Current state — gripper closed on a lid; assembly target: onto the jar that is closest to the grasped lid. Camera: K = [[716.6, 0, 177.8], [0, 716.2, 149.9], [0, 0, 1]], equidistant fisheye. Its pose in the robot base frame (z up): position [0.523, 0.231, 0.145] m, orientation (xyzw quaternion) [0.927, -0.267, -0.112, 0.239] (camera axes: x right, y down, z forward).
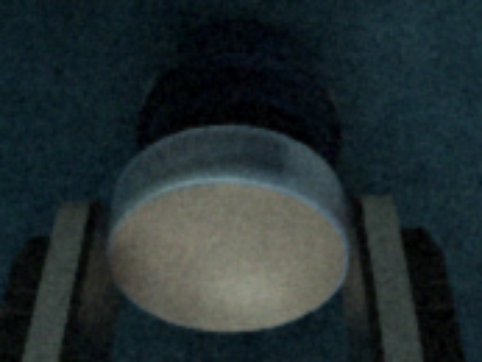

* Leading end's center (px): (228, 212)
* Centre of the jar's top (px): (238, 176)
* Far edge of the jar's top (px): (235, 253)
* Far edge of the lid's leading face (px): (226, 281)
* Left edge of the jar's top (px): (141, 174)
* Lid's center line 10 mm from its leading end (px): (227, 257)
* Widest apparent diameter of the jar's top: 192 px
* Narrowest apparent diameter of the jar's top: 162 px
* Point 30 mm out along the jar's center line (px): (235, 282)
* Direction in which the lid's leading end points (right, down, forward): [0.06, -0.68, 0.73]
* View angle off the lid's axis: 48°
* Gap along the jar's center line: 11.4 mm
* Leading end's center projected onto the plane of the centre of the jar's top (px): (229, 177)
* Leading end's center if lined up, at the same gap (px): (237, 212)
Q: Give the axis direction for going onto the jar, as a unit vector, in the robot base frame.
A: [0.00, 0.00, -1.00]
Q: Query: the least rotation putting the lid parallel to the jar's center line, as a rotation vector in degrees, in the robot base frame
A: [-11, 6, 0]
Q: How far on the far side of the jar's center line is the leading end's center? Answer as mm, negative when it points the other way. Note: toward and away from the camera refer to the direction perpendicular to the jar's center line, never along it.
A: 0.1
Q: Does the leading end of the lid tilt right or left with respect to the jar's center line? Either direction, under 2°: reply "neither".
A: neither
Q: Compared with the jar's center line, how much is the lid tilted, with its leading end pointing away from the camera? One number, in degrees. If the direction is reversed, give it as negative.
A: -12
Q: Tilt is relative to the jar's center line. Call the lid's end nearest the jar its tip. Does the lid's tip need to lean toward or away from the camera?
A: It needs to lean away from the camera.
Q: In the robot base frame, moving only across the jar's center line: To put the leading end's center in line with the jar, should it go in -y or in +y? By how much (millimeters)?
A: -y, 0.8 mm
